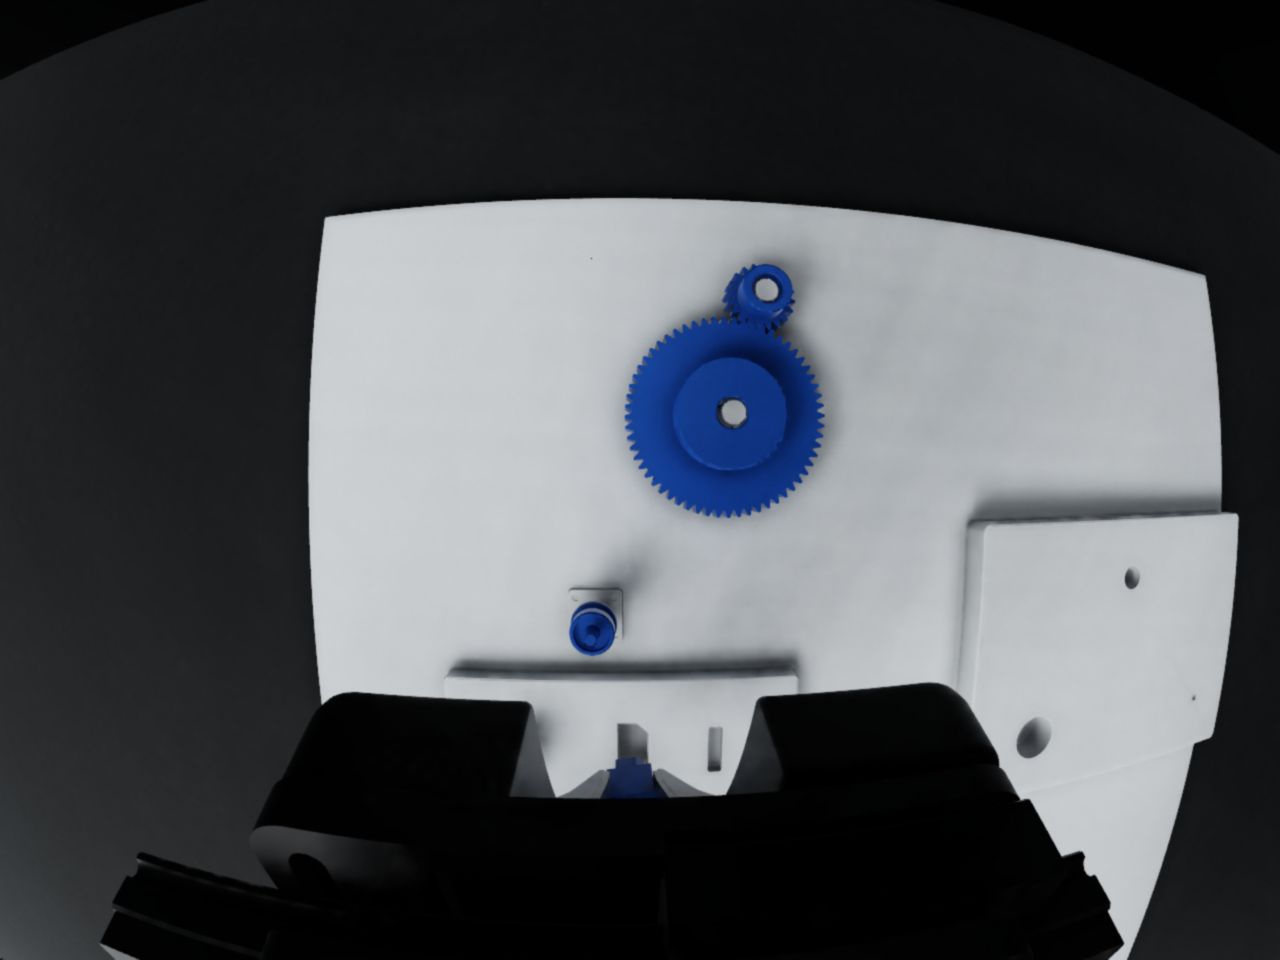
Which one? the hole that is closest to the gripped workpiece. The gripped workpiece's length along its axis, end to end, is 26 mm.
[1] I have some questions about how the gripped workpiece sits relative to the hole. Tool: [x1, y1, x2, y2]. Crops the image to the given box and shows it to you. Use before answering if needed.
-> [590, 700, 740, 850]
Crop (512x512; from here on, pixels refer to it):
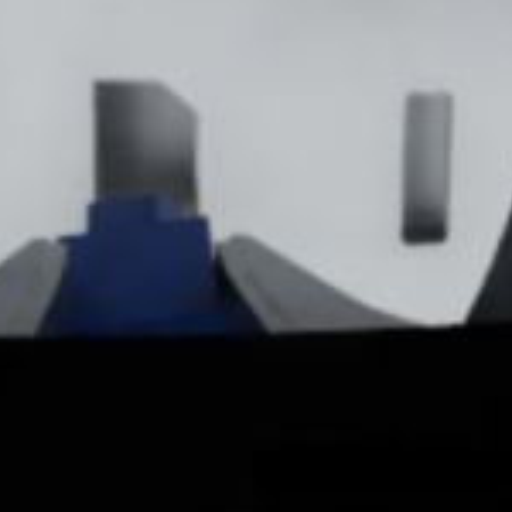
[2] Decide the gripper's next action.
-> Shift the gripped workpiece 2.4 mm away from the camera. Then slide it straight in.
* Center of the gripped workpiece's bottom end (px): (150, 282)
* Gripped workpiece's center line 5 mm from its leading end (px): (151, 309)
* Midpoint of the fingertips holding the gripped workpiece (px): (132, 282)
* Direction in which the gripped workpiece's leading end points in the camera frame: [-0.03, -0.01, 1.00]
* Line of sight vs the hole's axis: 24°
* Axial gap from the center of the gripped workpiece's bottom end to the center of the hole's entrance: 29.7 mm
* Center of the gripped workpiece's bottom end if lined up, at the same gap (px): (152, 307)
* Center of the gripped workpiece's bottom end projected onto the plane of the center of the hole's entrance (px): (145, 146)
